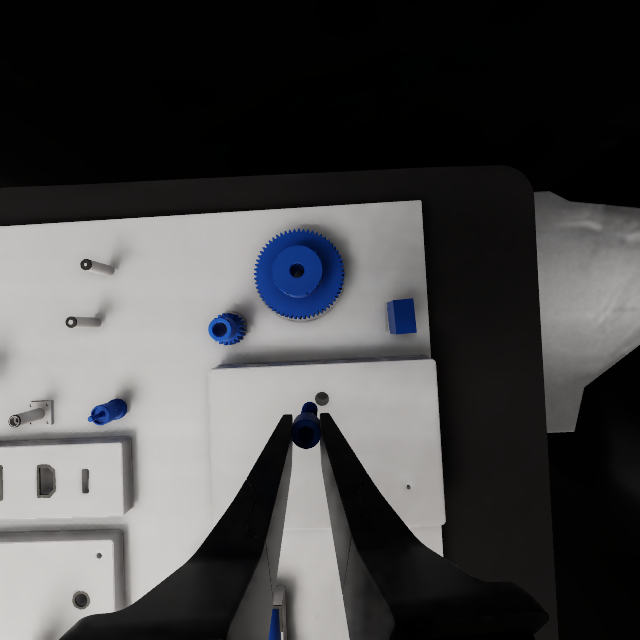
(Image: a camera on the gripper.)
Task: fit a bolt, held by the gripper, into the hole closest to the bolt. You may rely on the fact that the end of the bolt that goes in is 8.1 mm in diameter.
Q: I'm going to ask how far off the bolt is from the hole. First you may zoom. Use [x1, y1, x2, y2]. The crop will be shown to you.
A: [270, 360, 370, 460]
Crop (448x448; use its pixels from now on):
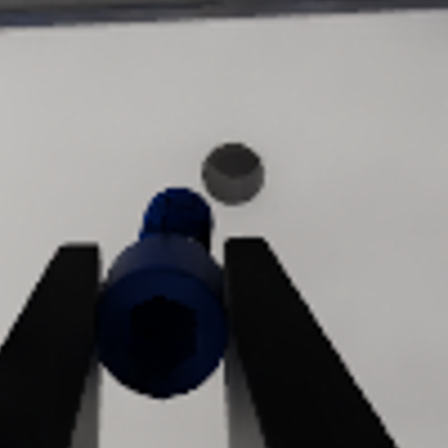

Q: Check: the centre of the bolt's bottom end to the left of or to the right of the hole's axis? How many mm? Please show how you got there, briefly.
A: Leading end at [178, 219], hole at [233, 173]
Gap along the axis ≈ 33.1 mm
Pushed straight in, it lands at [194, 147]
Its miss has a component of 38.8 px to the left
Scale that way ≈ 6.84 px/mm
Offset = 38.8 / 6.84 = 5.7 mm
Answer: left, 5.7 mm

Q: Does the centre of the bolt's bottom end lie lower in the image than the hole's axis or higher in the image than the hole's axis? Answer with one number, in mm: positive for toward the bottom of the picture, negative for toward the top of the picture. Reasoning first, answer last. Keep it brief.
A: Leading end at [178, 219], hole at [233, 173]
Gap along the axis ≈ 33.1 mm
Pushed straight in, it lands at [194, 147]
Its miss has a component of 25.7 px toward the top of the picture
Scale that way ≈ 6.9 px/mm
Offset = 25.7 / 6.9 = 3.7 mm
Answer: -3.7

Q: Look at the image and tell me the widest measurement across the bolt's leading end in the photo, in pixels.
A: 70 px

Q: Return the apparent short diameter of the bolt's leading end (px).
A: 68 px

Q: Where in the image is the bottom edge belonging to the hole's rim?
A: [233, 204]

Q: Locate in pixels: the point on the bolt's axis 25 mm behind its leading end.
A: [162, 318]

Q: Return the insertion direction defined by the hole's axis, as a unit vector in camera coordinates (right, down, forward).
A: [0.03, 0.03, 1.00]

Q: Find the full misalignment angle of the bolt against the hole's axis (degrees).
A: 4°
